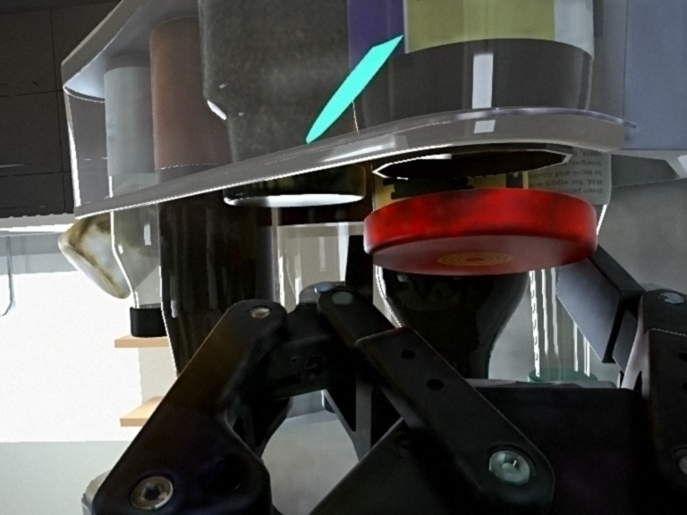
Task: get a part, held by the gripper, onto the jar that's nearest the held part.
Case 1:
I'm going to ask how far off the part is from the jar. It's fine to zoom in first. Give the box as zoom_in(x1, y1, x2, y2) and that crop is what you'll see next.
zoom_in(310, 20, 650, 360)
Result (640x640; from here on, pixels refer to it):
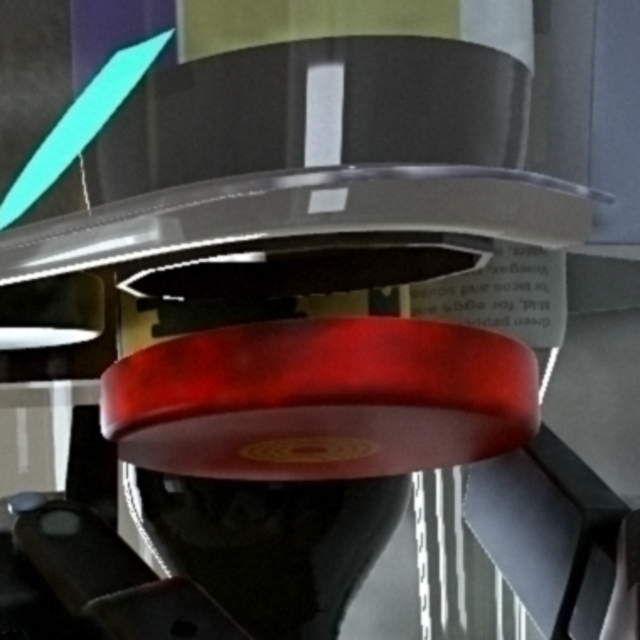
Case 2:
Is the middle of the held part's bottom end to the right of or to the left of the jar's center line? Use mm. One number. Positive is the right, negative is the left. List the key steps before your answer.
Leading end at [306, 380], jar at [297, 278]
Gap along the axis ≈ 16.4 mm
Pushed straight on, it lands at [302, 274]
Its miss has a component of 5.3 px to the right
Scale that way ≈ 6.59 px/mm
Offset = 5.3 / 6.59 = 0.8 mm
Final answer: 0.8
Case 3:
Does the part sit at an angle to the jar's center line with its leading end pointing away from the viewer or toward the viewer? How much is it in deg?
13° away
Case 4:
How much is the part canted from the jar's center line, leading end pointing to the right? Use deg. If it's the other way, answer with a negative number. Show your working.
Leading end at [306, 380]
10 mm back along its center line: [309, 444]
If it were straight, that would be at [309, 445]
The difference has a component of 0.3 px to the left
At about 6.7 px/mm, that's 0.3 / 6.7 = 0.0 mm
Its tail end leans asin(0.0 / 10) = 0° that way
Final answer: 0
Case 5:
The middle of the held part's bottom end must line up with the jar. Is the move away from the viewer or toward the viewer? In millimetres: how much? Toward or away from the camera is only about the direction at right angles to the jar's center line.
Hard to tell from this view: probably between 2.0 mm away and 12.0 mm away. I'd look again from closer, or from another side.
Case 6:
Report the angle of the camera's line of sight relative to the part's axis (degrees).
76
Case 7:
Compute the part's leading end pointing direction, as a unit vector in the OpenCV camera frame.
[0.01, -0.98, 0.19]
